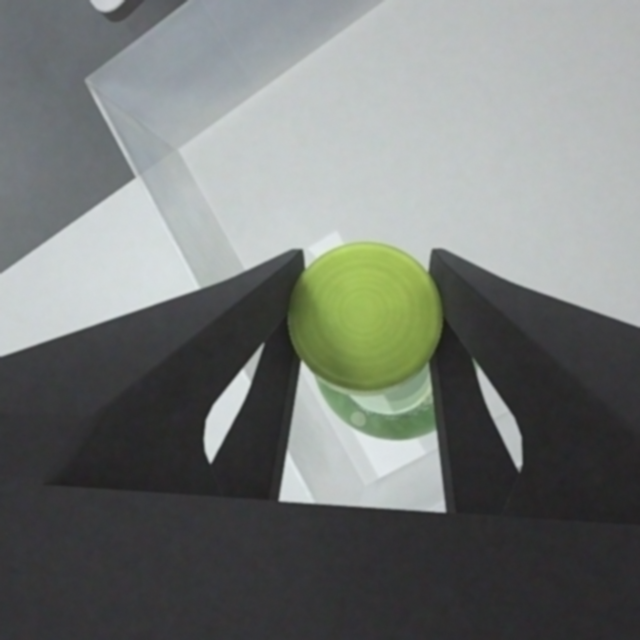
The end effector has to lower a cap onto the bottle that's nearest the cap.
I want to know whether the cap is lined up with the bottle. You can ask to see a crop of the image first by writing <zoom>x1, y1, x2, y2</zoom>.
<zoom>270, 160, 590, 480</zoom>
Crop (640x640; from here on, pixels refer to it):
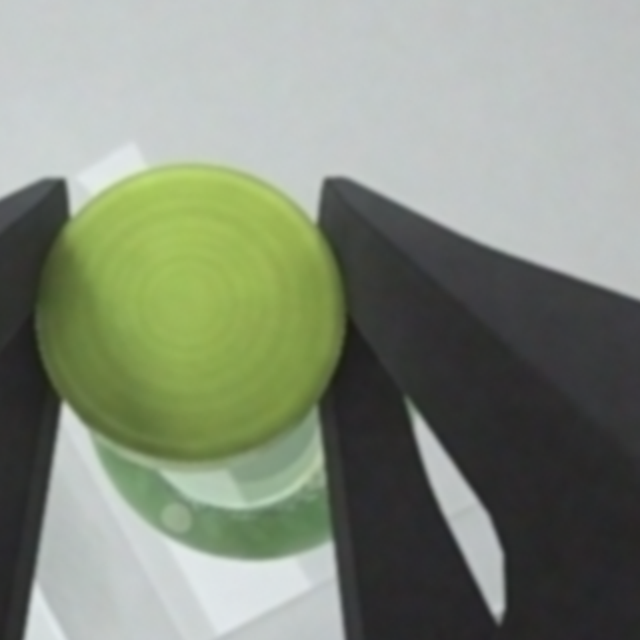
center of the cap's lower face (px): (189, 330)
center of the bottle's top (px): (230, 410)
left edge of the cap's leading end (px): (50, 328)
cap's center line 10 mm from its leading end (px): (187, 307)
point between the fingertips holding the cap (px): (192, 225)
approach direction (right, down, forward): [0.21, 0.04, 0.98]
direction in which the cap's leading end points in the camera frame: [0.12, 0.23, 0.96]
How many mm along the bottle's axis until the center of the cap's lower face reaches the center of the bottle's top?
Hard to tell when looking along the axis: about 21 to 34 mm. A side view would help.
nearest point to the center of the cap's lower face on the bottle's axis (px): (214, 426)
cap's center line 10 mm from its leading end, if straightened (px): (178, 328)
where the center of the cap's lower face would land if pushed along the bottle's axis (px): (210, 335)
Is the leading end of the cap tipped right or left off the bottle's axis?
left
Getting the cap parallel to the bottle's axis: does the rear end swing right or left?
left
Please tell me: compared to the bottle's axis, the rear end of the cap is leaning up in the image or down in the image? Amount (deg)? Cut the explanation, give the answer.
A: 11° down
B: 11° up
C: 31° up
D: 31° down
B
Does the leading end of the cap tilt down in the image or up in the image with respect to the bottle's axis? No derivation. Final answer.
down
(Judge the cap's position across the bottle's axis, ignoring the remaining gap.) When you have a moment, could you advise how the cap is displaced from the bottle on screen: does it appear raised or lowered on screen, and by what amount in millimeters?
Raised, 10.2 mm
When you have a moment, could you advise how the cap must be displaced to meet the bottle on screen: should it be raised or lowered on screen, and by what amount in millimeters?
Lowered, 10.2 mm
